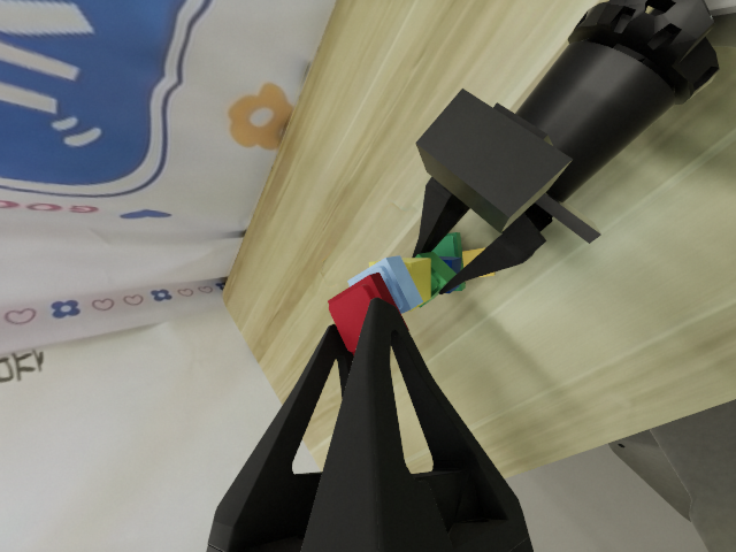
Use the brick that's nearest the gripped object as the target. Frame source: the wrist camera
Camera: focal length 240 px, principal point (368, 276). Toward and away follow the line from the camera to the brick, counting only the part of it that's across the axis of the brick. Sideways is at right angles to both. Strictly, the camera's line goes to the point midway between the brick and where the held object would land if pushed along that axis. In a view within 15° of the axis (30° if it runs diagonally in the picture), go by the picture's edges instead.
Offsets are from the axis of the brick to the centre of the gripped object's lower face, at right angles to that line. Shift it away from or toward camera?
Away

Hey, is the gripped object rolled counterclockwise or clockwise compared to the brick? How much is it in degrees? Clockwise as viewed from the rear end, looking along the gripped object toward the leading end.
Counterclockwise, 1 degree

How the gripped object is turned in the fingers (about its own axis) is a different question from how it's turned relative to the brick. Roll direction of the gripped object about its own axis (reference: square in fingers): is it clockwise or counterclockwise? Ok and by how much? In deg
Counterclockwise, 1 degree

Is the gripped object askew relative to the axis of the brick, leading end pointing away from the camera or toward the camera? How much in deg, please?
0 degrees

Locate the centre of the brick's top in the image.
(372, 295)

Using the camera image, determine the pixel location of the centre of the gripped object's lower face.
(371, 312)

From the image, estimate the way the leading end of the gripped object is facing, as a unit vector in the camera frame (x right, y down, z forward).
[0.54, -0.14, 0.83]

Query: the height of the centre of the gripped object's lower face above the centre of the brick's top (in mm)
10.3 mm

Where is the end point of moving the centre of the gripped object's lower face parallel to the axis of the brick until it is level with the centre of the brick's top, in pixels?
(381, 307)
